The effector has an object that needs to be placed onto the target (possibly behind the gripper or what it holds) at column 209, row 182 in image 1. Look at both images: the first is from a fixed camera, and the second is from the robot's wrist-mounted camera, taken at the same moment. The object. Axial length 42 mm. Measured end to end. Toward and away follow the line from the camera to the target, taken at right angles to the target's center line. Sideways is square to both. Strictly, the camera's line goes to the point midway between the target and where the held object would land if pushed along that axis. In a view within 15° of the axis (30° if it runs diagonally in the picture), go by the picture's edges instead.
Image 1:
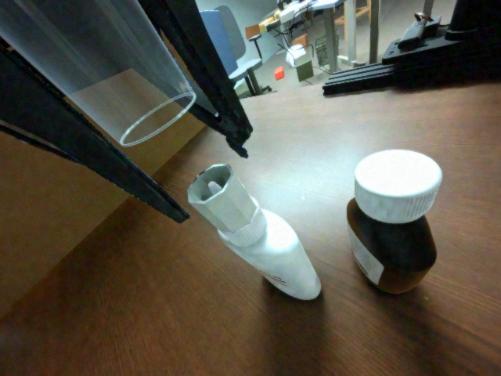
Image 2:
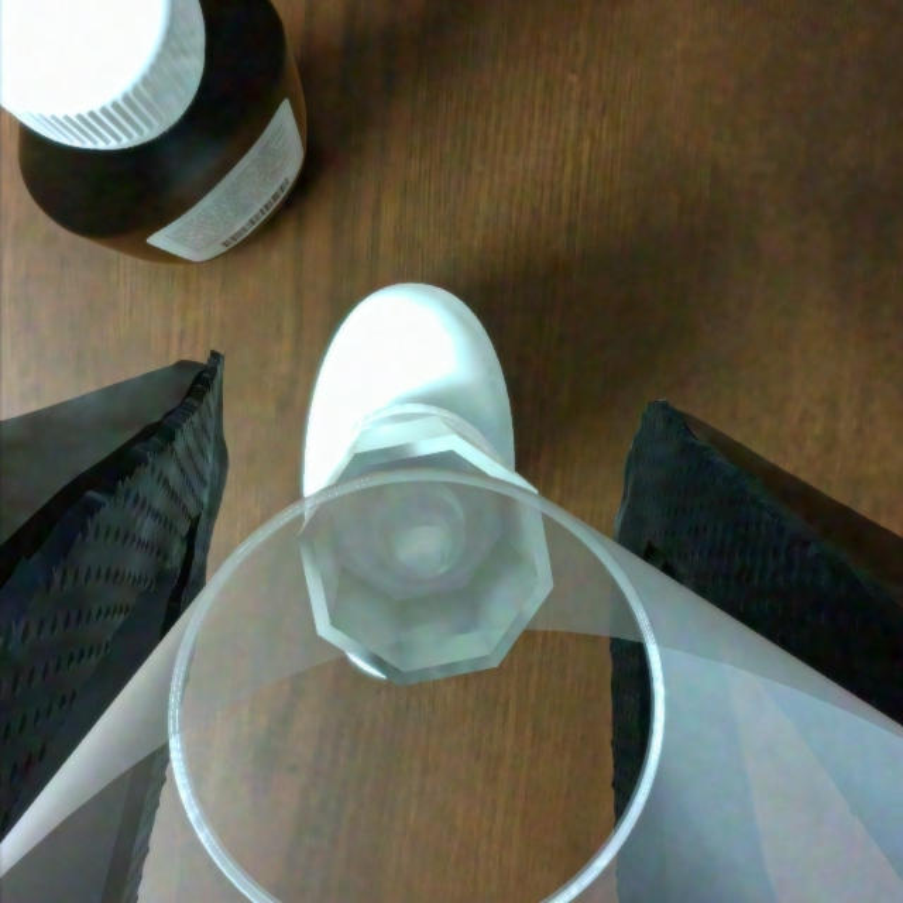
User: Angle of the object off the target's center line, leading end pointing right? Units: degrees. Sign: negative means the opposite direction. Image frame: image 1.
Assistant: 0
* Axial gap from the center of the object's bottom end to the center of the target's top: 0.0317 m
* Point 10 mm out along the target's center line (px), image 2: (434,588)
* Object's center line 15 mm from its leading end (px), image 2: (443,834)
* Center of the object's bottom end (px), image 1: (159,118)
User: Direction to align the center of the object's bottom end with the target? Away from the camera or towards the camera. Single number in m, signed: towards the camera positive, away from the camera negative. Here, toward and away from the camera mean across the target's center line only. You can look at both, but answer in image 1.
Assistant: 0.0027
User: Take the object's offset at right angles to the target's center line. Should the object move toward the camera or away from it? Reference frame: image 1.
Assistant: toward
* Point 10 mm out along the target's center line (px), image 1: (196,166)
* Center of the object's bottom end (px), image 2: (423,714)
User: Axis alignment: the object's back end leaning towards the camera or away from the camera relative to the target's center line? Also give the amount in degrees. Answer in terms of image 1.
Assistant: Towards, 3°
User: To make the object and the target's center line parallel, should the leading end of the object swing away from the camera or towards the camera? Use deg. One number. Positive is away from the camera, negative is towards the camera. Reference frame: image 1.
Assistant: -3
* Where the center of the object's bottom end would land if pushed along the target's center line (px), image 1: (209,178)
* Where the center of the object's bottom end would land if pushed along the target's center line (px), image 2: (406,582)
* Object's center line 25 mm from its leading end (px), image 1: (87,31)
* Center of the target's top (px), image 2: (427,561)
